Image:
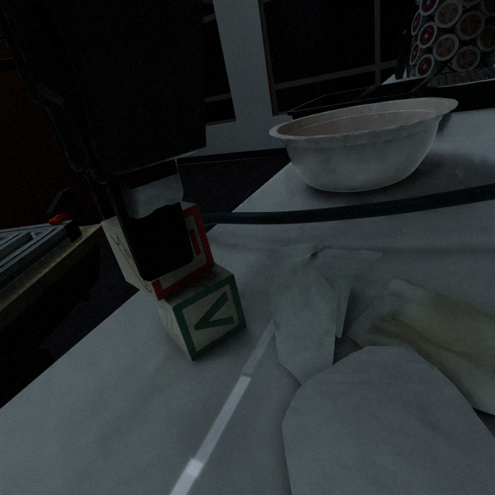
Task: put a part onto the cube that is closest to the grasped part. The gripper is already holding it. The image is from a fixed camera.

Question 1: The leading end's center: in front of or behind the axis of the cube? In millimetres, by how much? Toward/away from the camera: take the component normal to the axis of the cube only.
behind, 5.5 mm

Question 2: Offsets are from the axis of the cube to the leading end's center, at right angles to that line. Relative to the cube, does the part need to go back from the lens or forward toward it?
Forward toward the lens, 5.5 mm.

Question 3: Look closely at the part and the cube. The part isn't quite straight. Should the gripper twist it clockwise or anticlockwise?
clockwise

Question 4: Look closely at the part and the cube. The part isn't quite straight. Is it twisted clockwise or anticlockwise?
anticlockwise

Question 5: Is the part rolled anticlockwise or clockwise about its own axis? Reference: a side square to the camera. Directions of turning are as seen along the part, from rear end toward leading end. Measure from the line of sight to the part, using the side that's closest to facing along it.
anticlockwise

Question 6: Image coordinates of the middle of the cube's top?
[188, 276]

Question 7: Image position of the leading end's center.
[169, 273]

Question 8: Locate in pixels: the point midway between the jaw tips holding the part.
[154, 256]

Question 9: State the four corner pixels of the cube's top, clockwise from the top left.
[144, 280], [200, 253], [234, 273], [171, 307]

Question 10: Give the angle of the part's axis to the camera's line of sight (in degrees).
63.0°

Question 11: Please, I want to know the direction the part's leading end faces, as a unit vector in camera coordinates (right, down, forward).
[0.20, 0.87, 0.44]

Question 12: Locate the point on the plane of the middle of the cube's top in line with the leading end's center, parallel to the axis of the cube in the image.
[171, 276]
